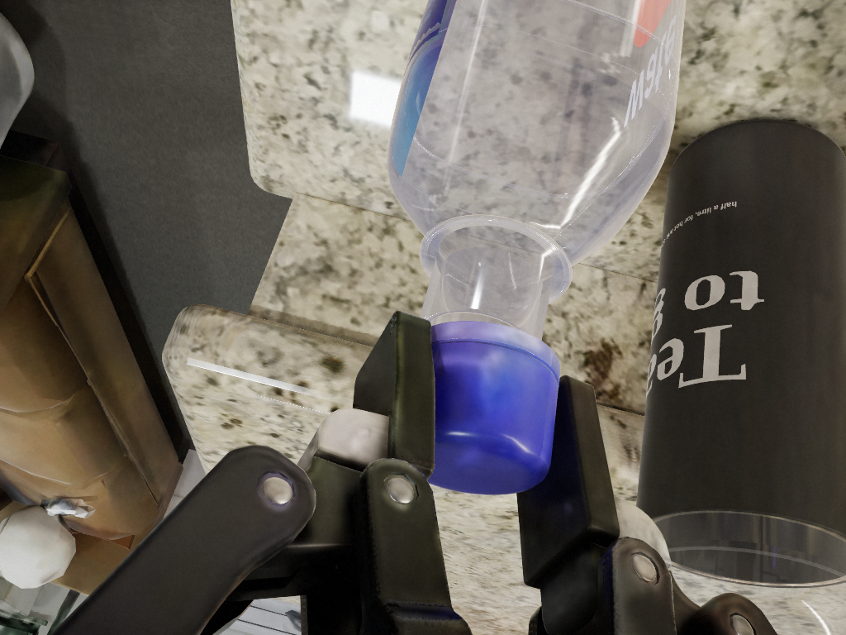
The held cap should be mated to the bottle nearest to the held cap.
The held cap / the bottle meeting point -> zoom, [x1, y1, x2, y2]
[380, 250, 640, 510]
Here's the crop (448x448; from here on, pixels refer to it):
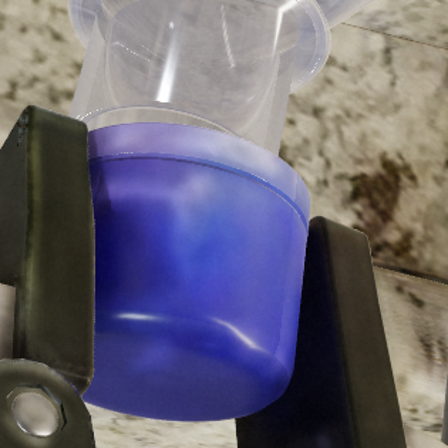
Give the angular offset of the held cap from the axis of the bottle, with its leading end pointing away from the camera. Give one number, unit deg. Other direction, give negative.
0
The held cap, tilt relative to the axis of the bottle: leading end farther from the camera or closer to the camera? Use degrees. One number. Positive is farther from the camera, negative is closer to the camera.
0
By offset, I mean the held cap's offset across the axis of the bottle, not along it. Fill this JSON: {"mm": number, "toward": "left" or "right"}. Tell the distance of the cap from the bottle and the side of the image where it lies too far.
{"mm": 1.8, "toward": "right"}
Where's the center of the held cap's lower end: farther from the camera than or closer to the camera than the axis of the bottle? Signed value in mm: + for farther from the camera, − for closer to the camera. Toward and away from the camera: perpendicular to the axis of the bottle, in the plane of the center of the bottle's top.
-0.4
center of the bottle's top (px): (167,159)
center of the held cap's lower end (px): (177,190)
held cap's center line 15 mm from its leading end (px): (161,308)
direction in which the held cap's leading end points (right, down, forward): [0.16, -0.85, 0.51]
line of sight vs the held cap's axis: 62°
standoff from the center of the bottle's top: 3.9 mm
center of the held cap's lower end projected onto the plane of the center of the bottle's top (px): (183,161)
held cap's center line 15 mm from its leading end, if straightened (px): (152,306)
